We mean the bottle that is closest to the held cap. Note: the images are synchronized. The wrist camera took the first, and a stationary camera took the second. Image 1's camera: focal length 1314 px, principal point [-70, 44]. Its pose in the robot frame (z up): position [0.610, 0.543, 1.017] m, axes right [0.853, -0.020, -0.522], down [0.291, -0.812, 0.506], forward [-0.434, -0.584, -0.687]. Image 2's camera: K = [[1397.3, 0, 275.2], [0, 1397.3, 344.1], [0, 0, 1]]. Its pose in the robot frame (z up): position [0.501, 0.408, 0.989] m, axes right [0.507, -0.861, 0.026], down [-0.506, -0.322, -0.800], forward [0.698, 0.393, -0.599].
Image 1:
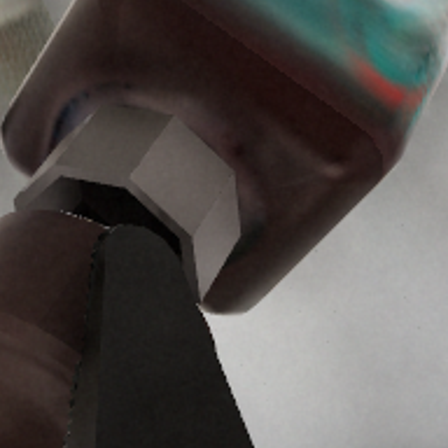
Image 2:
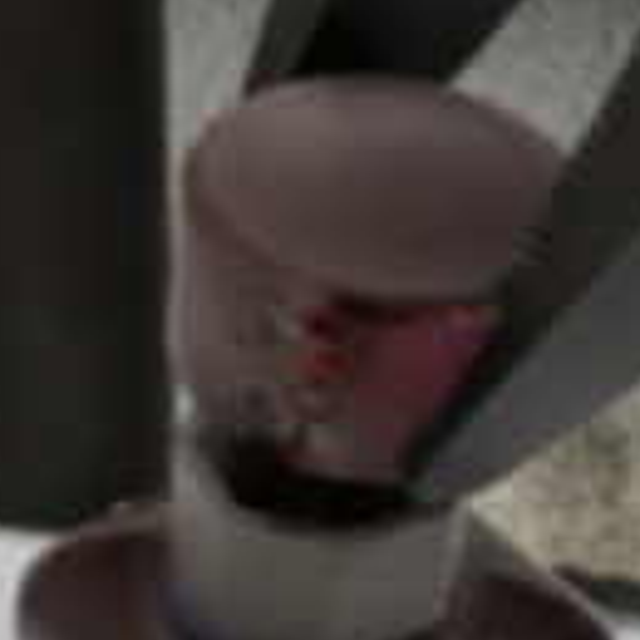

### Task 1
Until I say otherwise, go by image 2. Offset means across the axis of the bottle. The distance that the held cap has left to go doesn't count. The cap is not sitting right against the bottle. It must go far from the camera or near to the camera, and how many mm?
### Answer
Near to the camera, by 1.6 mm.
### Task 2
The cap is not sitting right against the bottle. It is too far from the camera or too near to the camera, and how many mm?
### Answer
Too far from the camera, by 1.6 mm.
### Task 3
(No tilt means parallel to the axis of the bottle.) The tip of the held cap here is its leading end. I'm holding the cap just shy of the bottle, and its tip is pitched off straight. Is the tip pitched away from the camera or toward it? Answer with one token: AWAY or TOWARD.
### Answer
AWAY
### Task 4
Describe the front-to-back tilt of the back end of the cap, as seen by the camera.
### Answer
Leaning toward the camera
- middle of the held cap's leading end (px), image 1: [95, 307]
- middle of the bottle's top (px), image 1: [105, 249]
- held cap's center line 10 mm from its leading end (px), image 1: [48, 378]
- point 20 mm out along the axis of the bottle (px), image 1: [15, 376]
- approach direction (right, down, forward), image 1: [0.52, -0.51, 0.69]
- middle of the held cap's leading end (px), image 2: [358, 349]
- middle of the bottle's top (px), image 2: [325, 437]
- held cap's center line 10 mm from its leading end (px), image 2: [379, 236]
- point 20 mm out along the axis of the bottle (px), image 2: [339, 203]
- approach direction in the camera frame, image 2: [-0.03, 0.80, 0.60]
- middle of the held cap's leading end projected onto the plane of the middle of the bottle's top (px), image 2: [353, 425]
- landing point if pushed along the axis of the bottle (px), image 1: [124, 264]
